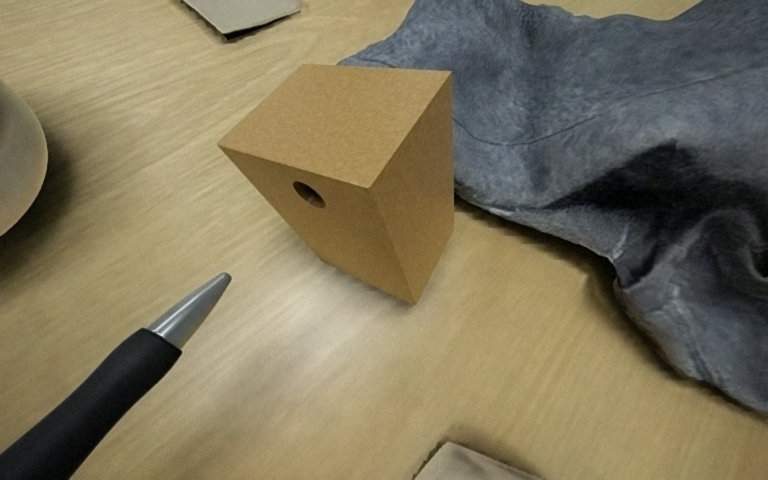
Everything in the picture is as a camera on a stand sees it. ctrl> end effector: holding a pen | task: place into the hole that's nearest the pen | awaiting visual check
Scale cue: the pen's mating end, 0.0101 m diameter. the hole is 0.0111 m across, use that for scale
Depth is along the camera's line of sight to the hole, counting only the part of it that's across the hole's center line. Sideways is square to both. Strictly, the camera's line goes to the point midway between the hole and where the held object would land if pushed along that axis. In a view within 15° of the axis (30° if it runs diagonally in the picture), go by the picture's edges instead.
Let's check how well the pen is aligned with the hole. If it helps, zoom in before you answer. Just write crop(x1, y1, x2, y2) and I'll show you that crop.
crop(100, 120, 460, 480)
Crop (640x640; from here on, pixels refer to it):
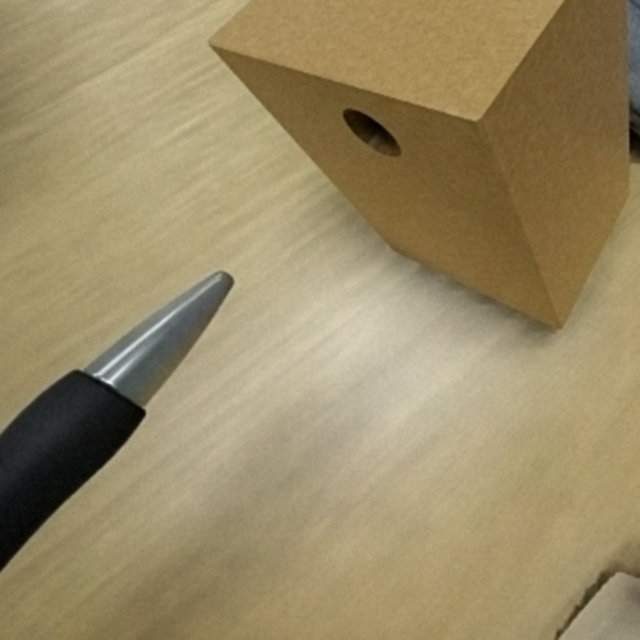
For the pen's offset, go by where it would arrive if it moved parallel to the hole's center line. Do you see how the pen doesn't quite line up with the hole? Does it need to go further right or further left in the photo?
It needs to go further right.
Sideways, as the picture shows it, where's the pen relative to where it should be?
Too far left
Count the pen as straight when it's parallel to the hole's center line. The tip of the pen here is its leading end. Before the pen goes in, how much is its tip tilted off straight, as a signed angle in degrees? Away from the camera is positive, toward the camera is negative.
+15°
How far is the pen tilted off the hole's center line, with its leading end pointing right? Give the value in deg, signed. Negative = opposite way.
5
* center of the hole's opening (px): [372, 134]
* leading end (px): [227, 275]
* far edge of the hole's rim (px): [364, 142]
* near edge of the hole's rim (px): [380, 124]
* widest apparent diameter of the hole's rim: 72 px
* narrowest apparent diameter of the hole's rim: 24 px
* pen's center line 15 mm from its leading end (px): [131, 371]
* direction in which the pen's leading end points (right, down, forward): [0.41, -0.68, 0.61]
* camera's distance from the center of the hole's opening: 8.2 cm
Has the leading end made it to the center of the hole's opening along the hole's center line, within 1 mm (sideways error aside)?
no
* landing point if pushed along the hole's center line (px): [355, 122]
